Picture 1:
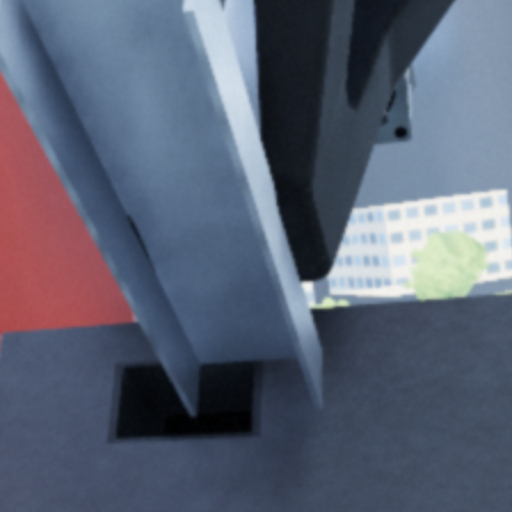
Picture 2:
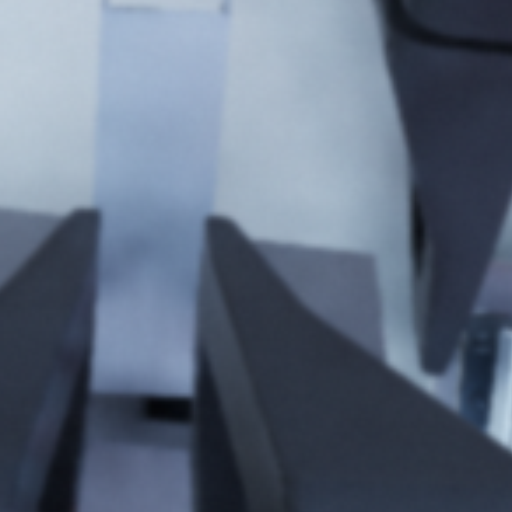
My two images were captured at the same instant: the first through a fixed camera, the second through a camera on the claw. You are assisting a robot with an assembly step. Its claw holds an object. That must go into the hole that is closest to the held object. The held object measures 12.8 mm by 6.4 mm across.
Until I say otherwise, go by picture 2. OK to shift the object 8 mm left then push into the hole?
Not yet. That move goes the wrong way. Swing the object's tail end 3.2 degrees right and 4.9 degrees to the far side, pivoting on its leading end. Move the object 8 mm right. Then slide it straight in.
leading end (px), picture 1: (256, 383)
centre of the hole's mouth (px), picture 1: (185, 398)
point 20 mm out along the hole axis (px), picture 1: (113, 312)
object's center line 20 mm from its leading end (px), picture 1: (210, 271)
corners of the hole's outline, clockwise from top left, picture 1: (122, 367), (254, 358), (251, 432), (115, 438)
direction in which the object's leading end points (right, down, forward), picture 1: [0.22, 0.49, 0.84]
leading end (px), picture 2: (141, 376)
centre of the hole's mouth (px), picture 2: (208, 404)
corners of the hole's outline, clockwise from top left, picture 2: (149, 376), (268, 391), (268, 432), (145, 417)
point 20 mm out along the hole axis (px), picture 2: (232, 265)
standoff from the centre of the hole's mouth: 3 mm
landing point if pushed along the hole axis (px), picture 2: (138, 395)
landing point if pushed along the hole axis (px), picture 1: (263, 395)
